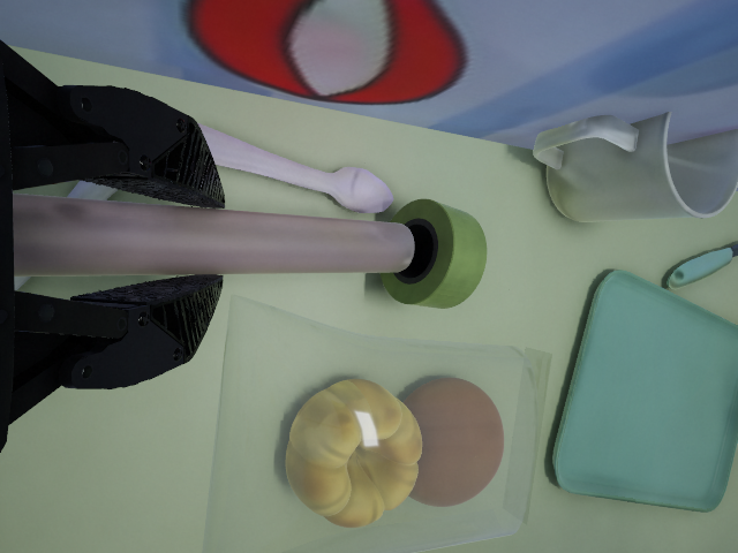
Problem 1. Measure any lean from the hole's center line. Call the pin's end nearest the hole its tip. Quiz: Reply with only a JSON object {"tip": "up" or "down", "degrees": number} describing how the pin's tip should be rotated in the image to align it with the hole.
{"tip": "down", "degrees": 9}

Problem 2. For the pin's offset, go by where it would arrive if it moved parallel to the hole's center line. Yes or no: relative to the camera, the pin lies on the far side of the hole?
No

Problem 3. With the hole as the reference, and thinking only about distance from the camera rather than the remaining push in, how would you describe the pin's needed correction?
Further from the camera

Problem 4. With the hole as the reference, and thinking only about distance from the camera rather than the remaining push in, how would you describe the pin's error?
Closer to the camera than the target
